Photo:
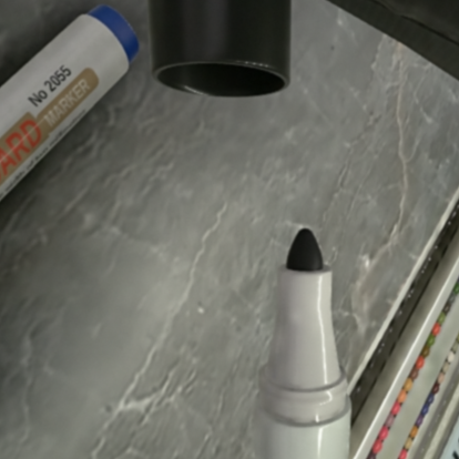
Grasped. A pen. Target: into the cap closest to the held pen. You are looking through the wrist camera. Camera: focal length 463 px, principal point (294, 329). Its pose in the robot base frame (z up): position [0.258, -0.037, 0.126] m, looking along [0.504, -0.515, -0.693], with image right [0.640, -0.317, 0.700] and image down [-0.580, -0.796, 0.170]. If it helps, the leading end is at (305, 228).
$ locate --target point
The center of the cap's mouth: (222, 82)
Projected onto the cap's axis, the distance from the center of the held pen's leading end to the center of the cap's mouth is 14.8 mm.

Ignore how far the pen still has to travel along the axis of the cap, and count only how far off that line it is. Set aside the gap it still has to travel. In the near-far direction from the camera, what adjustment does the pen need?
Move it nearer the camera.
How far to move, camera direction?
5 mm toward the camera.
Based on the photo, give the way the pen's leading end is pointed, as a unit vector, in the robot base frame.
[0.37, 0.92, 0.09]
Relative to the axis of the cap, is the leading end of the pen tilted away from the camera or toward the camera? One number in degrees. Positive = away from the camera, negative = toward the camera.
-6
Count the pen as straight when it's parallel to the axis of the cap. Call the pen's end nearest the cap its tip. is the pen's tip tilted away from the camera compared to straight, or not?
no
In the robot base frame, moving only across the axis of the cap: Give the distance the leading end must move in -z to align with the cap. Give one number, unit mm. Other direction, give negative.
3
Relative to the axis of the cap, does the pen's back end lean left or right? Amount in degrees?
Right, 1°
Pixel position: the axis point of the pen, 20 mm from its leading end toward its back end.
(302, 375)
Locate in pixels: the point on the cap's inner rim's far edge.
(227, 96)
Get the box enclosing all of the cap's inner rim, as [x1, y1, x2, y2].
[160, 64, 281, 96]
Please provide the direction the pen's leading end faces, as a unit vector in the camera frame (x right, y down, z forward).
[0.01, -0.94, -0.35]
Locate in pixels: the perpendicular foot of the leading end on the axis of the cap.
(225, 228)
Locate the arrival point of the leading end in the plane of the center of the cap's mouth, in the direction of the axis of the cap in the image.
(308, 95)
